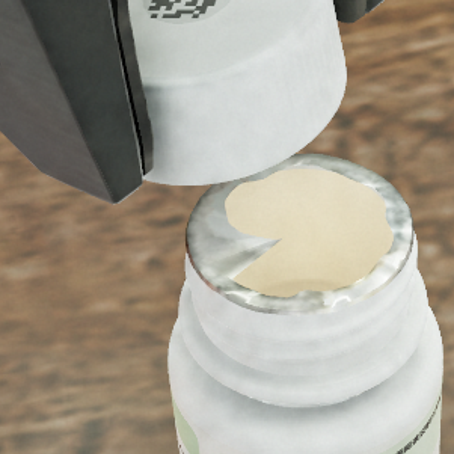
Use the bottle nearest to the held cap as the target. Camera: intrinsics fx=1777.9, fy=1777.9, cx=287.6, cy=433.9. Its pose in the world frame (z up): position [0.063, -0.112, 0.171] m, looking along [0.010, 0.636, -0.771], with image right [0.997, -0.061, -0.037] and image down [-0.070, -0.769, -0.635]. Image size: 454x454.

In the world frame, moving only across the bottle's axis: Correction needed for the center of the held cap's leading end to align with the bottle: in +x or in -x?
+x
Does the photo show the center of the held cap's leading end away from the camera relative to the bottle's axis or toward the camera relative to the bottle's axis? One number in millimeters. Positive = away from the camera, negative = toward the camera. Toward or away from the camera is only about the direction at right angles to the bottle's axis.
6.7
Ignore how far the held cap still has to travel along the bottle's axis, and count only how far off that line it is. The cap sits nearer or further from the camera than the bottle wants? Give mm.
Further, 6.7 mm.
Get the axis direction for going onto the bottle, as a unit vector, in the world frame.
[0.00, 0.00, -1.00]
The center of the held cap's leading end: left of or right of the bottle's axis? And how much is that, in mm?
7.4 mm left
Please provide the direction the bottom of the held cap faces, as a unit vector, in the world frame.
[0.12, 0.00, -0.99]
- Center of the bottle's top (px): [299, 228]
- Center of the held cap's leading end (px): [213, 93]
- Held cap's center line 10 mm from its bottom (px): [192, 9]
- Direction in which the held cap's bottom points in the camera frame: [0.16, 0.62, 0.77]
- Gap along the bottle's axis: 12.0 mm
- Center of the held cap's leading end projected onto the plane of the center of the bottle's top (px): [222, 186]
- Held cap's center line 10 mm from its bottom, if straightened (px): [206, 7]
